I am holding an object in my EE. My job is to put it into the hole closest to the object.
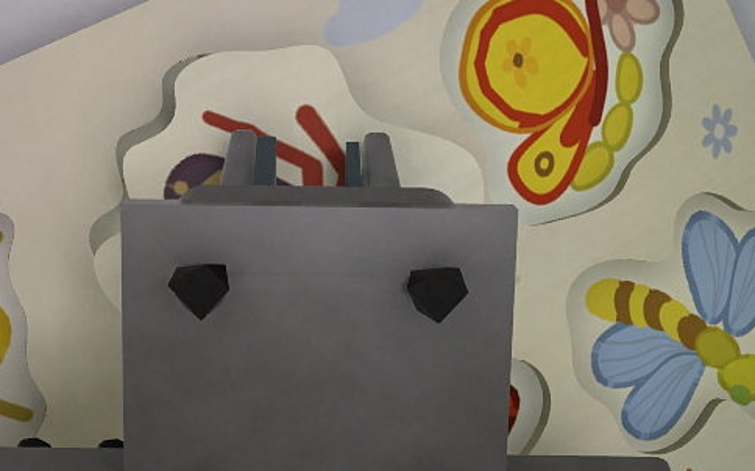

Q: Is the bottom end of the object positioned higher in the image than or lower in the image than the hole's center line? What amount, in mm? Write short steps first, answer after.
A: Leading end at (293, 235), hole at (264, 213)
Gap along the axis ≈ 29.6 mm
Pushed straight in, it lands at (252, 234)
Its miss has a component of 21.0 px down in the image
Scale that way ≈ 5.14 px/mm
Offset = 21.0 / 5.14 = 4.1 mm
So: 4.1 mm lower
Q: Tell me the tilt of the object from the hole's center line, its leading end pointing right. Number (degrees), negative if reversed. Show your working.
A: Leading end at (293, 235)
10 mm back along its center line: (293, 235)
If it were straight, that would be at (310, 235)
The difference has a component of 16.2 px left
At about 5.99 px/mm, that's 16.2 / 5.99 = 2.7 mm
Its rear end leans asin(2.7 / 10) = 16° that way, so its leading end points right
So: +16
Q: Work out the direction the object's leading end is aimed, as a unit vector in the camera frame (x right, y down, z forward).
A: [-0.01, 0.03, 1.00]
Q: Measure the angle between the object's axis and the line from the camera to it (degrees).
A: 1
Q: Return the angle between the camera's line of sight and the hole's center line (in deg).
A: 14
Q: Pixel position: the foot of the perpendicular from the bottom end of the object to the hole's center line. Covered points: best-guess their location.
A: (307, 211)
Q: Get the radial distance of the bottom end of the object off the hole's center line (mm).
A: 4.8
